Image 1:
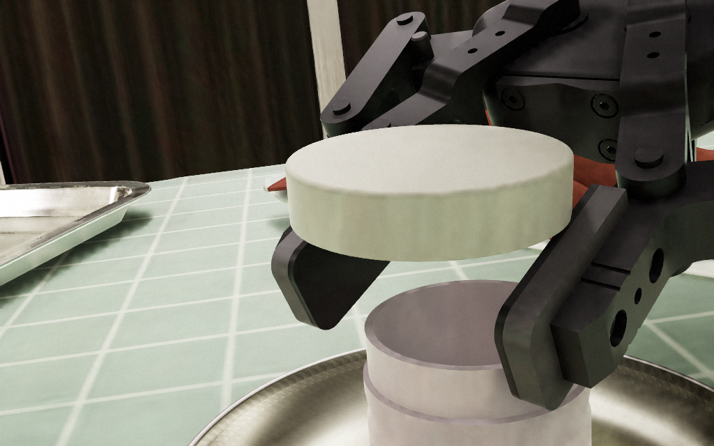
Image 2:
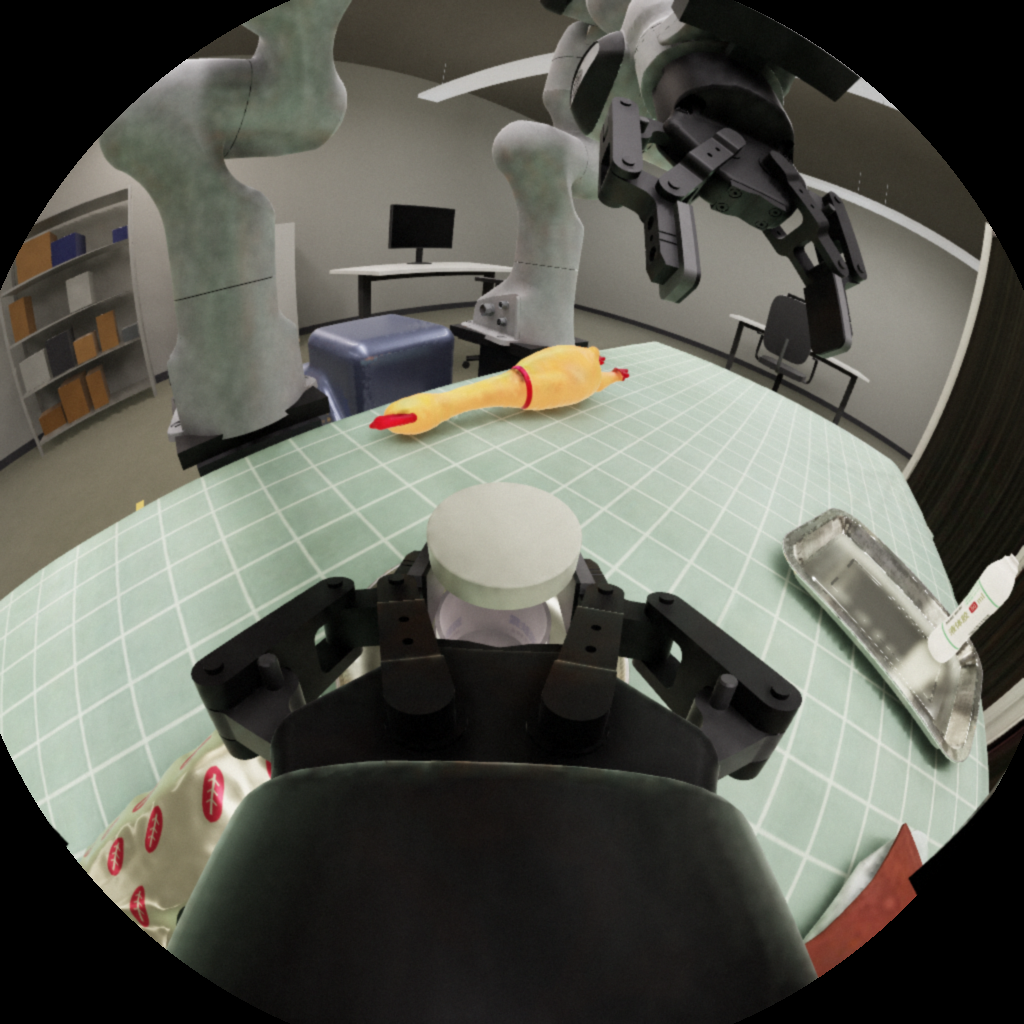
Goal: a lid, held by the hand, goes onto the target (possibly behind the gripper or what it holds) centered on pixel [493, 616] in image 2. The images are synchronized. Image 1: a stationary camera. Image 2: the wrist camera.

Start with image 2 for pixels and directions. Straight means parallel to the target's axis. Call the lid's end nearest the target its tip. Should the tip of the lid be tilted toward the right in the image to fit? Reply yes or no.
no

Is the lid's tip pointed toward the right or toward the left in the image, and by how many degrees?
Toward the right, 3°

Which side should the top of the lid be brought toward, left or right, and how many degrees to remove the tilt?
Right, 3°

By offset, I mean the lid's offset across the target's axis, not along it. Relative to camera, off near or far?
Far
